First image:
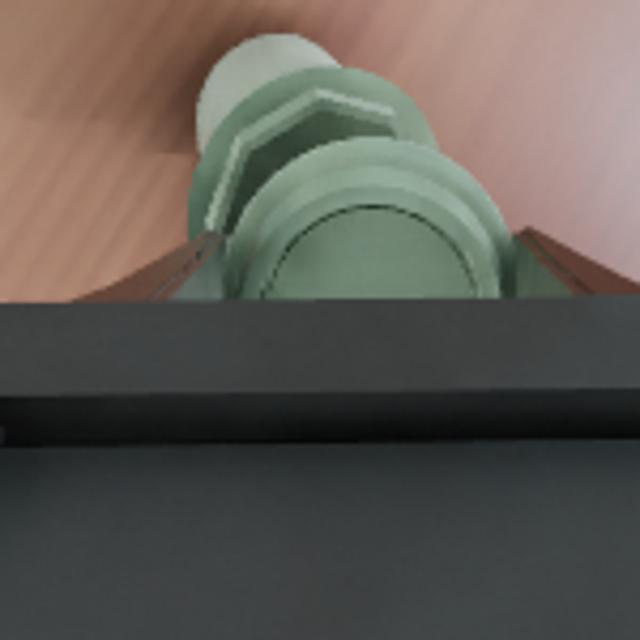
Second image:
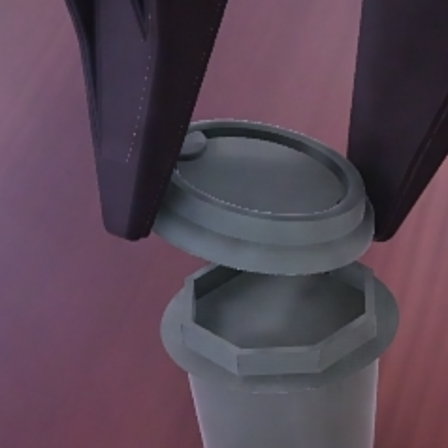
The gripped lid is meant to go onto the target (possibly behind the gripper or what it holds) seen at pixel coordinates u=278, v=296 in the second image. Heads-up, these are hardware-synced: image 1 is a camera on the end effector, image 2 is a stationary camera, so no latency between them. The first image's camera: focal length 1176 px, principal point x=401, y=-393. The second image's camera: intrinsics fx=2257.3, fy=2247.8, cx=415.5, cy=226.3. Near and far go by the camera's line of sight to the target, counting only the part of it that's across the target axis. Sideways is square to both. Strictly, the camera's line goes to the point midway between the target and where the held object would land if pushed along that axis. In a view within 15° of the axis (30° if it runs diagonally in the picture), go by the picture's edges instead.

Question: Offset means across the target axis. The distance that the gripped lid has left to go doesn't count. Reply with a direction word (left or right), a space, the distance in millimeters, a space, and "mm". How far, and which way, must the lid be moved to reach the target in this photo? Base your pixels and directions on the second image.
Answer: right 2.9 mm

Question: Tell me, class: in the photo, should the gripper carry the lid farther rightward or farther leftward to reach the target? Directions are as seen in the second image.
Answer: It should carry it farther rightward.

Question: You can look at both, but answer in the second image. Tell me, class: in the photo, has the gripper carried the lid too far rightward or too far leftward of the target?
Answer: It has carried it too far leftward.

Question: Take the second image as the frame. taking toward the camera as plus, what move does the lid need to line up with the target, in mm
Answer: +2.1 mm

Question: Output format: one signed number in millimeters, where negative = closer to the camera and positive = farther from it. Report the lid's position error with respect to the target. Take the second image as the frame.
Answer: 2.1

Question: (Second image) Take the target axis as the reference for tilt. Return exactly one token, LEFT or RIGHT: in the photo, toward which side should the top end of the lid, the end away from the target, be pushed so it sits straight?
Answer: LEFT

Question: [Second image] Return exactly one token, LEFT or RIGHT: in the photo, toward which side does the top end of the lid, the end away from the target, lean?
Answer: RIGHT

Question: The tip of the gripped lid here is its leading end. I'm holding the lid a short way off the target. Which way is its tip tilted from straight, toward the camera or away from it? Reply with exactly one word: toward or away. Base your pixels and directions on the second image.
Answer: toward
